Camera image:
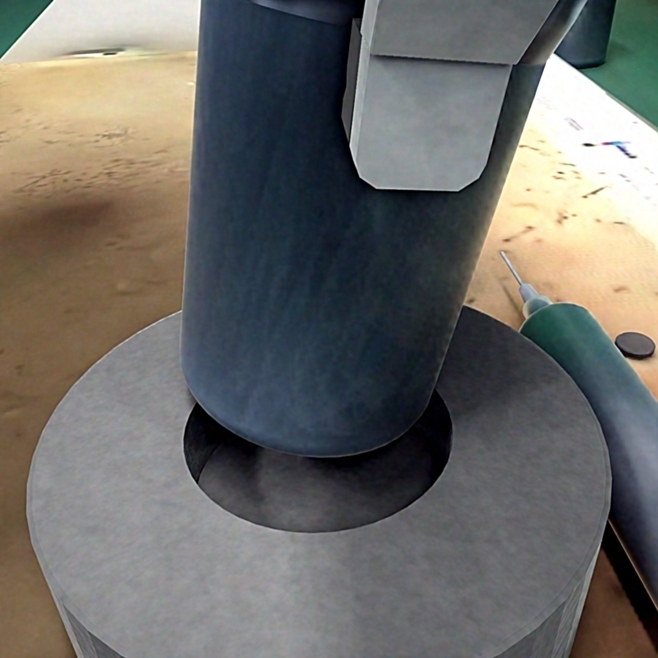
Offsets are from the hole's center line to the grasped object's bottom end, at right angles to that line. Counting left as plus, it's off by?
1.9 mm
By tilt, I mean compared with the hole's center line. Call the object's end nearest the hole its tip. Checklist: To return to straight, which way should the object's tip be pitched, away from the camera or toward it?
The tip should be pitched 3° toward the camera.
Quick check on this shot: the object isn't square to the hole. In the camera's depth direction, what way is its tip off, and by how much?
Away from the camera, 3°
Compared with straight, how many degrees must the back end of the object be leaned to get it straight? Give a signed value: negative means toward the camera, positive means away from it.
+3°
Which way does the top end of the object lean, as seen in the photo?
Right
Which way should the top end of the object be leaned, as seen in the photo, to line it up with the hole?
Left
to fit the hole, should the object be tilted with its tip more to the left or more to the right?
right
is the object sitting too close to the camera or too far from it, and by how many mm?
too far from the camera, 13.7 mm
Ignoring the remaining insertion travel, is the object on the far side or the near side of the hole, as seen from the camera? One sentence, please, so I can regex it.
It is on the far side.
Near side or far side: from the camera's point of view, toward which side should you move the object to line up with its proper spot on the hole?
Near side
